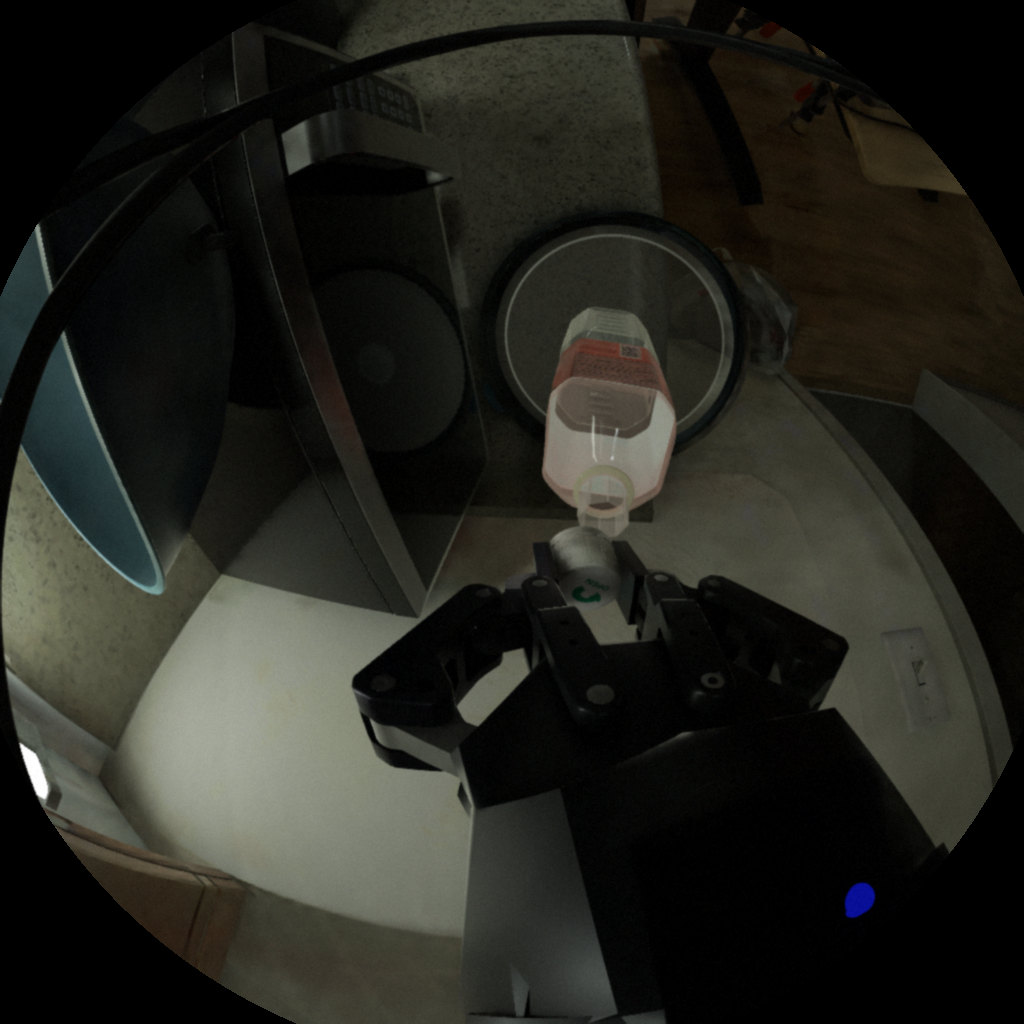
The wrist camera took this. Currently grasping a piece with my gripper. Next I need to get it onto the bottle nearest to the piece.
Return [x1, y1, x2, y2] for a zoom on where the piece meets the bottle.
[490, 440, 680, 630]
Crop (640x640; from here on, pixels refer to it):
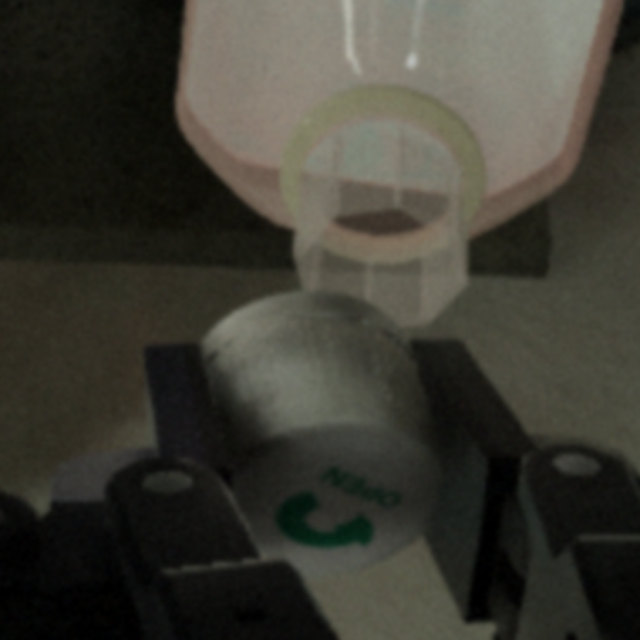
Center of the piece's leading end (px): (297, 377)
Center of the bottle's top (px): (381, 269)
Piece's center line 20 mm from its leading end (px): (318, 489)
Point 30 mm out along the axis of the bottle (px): (370, 429)
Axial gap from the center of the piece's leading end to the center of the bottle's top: 18.2 mm
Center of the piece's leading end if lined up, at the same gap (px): (375, 361)
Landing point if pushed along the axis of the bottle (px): (308, 286)
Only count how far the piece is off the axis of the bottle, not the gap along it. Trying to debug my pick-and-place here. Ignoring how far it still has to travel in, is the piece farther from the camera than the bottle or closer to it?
Farther
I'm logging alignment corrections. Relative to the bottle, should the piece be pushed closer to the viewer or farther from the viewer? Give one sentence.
It should be pushed closer to the viewer.
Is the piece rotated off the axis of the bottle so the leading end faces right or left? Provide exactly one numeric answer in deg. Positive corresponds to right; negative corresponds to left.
-13
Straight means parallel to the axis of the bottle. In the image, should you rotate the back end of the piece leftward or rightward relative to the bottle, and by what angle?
Leftward, 13°
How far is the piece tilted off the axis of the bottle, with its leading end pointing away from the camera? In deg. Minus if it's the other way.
3
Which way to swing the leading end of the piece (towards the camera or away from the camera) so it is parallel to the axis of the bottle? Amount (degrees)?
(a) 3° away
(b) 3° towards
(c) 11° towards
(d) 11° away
b
